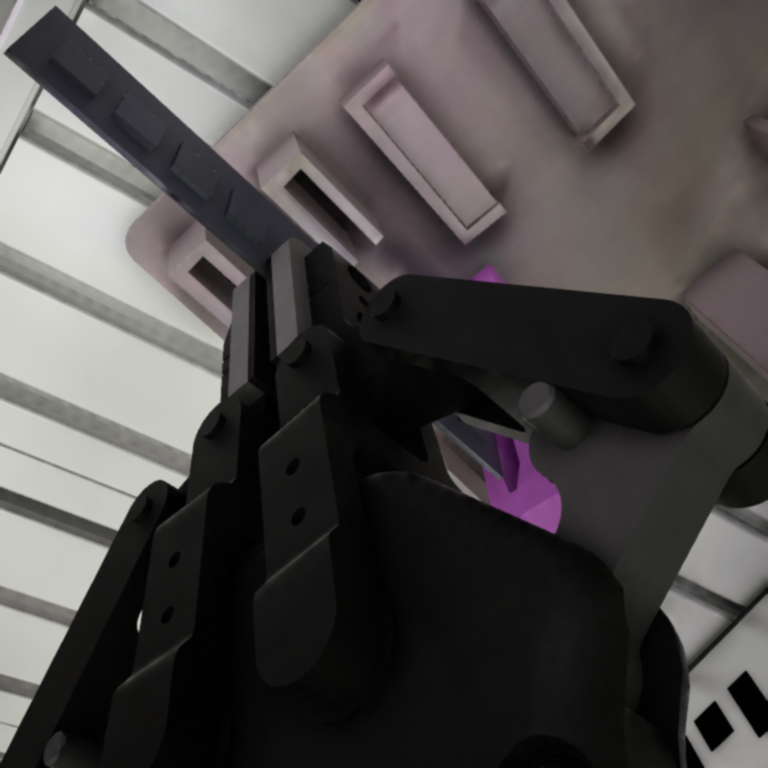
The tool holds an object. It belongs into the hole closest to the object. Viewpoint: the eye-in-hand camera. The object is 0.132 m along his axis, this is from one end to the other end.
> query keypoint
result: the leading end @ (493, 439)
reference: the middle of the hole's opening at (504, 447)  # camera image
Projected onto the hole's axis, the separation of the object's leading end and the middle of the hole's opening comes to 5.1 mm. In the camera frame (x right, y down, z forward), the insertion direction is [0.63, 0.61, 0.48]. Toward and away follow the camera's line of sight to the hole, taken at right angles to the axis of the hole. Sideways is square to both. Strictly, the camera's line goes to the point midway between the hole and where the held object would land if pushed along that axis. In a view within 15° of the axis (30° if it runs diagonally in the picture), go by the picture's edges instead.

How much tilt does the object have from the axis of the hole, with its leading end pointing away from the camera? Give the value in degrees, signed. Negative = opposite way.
-2
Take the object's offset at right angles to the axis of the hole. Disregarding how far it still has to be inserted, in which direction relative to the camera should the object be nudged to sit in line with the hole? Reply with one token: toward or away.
away
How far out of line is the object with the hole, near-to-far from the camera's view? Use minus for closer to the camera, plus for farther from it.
-1.6 mm
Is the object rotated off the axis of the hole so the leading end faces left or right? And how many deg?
3 degrees right
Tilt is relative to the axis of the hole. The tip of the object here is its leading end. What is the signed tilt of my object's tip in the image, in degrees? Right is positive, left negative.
3°
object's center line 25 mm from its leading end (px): (426, 379)
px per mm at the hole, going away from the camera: 2.5
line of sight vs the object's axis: 56 degrees
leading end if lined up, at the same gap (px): (493, 435)
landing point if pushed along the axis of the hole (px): (505, 451)
